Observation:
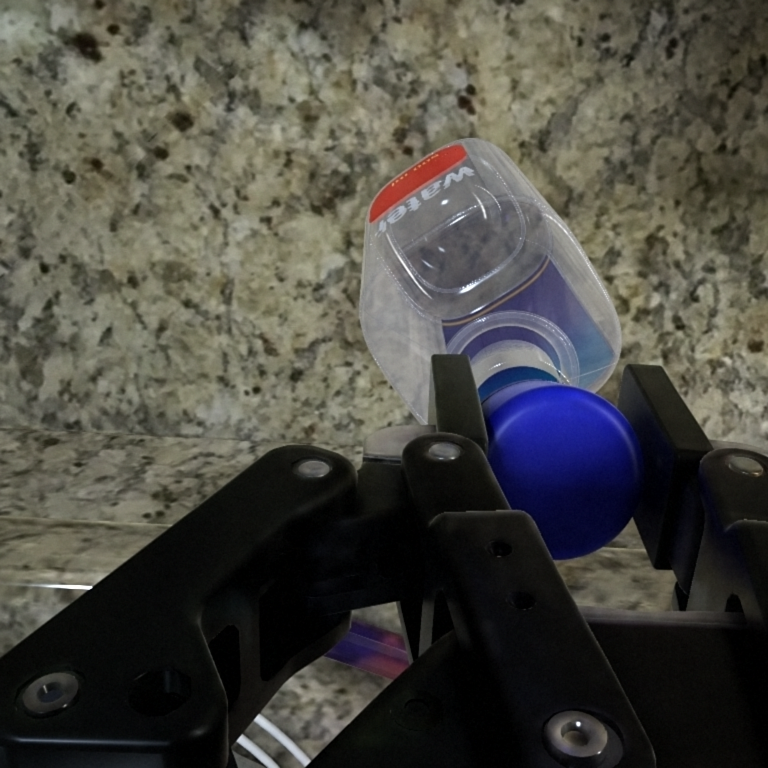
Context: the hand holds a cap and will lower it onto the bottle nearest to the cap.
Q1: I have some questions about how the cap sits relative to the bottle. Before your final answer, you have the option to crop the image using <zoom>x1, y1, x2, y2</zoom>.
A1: <zoom>390, 310, 690, 610</zoom>
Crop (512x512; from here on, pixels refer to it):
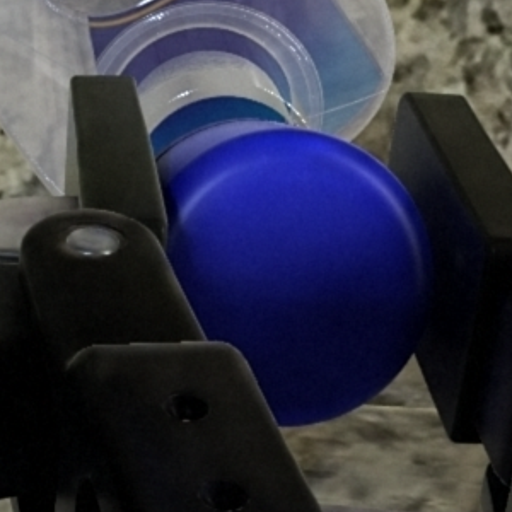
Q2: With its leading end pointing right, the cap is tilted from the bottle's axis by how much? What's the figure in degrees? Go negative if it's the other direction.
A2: -8
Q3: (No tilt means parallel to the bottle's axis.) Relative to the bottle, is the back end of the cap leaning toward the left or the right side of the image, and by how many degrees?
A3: Toward the right side, 8 degrees
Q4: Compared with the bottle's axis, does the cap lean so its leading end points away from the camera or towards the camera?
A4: away
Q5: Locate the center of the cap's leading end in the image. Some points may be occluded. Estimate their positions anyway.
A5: [246, 254]
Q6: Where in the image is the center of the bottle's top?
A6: [221, 176]
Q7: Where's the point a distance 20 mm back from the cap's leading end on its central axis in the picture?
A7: [282, 277]
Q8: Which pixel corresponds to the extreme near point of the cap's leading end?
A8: [197, 127]
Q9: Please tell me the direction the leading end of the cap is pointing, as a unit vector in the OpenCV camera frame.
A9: [-0.01, -0.03, 1.00]
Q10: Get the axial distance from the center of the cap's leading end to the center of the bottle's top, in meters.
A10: 0.020 m
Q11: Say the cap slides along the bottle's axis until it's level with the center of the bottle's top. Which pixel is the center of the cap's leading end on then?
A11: [222, 180]
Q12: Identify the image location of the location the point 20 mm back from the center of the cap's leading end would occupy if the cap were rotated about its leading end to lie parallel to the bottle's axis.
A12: [277, 346]
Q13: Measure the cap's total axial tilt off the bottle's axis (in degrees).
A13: 21°
